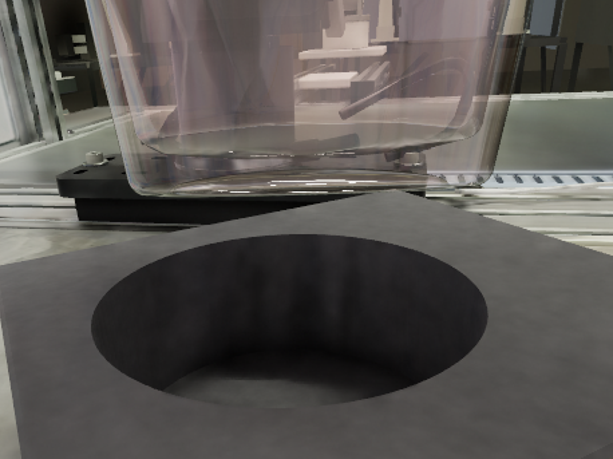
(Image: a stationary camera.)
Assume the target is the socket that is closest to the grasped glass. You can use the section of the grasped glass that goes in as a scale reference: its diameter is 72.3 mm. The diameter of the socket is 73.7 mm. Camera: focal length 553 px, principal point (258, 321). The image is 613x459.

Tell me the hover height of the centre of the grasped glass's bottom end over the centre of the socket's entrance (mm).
19.8

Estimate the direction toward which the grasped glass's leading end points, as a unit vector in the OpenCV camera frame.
[0.03, 0.98, 0.20]

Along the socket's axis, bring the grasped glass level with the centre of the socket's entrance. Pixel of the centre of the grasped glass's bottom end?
(307, 293)

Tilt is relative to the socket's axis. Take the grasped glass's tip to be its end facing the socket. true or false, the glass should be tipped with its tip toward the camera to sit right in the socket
false

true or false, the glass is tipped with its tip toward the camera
true

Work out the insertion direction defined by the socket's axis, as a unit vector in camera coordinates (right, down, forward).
[0.06, 0.89, 0.46]

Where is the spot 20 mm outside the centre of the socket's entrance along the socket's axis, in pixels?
(281, 193)

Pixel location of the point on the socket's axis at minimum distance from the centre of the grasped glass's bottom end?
(281, 194)

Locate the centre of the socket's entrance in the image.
(284, 294)

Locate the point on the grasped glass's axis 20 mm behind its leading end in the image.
(304, 73)

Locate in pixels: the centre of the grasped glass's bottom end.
(305, 192)

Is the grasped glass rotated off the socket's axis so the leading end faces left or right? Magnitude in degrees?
1° left

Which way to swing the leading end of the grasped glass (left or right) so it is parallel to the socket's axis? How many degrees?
1° right

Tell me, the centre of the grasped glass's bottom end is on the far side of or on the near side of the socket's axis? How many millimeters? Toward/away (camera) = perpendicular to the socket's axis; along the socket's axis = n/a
0.6 mm to the far side

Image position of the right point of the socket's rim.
(478, 289)
